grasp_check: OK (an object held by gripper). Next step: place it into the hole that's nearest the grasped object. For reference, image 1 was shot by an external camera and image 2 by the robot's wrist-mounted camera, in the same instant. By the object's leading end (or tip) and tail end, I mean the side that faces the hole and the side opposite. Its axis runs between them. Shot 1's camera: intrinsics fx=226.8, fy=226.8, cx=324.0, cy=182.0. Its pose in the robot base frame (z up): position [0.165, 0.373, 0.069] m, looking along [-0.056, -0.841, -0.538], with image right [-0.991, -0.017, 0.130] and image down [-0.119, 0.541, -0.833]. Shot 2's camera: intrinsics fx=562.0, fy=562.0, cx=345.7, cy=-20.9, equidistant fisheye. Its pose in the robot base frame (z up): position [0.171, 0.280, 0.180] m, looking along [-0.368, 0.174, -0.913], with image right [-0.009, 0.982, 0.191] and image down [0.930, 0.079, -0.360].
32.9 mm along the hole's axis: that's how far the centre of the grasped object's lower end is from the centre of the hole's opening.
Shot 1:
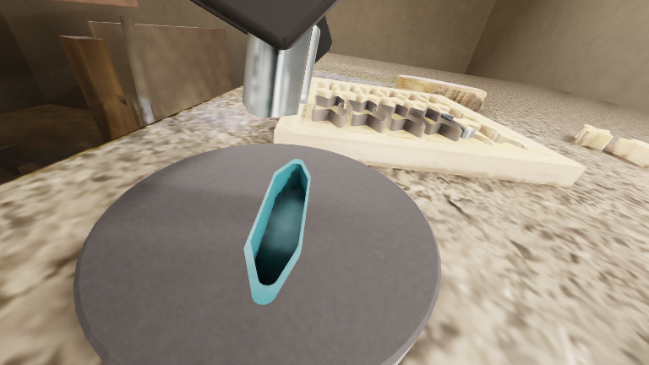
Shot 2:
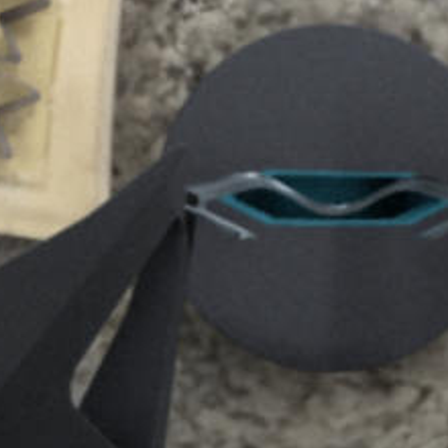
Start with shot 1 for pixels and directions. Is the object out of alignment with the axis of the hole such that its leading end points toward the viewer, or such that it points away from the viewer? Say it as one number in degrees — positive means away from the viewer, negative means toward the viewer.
-8

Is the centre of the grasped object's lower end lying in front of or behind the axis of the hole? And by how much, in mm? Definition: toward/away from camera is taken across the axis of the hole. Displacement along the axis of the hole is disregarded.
Behind, 8.3 mm

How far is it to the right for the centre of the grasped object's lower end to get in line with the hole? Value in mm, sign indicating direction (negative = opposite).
1.9

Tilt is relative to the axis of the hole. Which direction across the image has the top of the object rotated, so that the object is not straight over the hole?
Right
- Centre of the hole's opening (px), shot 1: (284, 204)
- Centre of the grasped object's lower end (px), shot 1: (282, 102)
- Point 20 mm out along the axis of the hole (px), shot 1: (287, 153)
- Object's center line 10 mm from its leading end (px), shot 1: (288, 66)
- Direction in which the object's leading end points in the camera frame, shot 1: [-0.22, 0.89, 0.39]
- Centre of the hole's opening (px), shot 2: (341, 198)
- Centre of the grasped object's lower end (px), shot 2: (334, 214)
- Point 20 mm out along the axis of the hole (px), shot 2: (356, 200)
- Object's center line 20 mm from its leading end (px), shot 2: (335, 208)
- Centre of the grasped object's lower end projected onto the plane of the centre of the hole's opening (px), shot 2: (314, 209)
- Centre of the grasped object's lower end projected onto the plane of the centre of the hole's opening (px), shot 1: (280, 190)
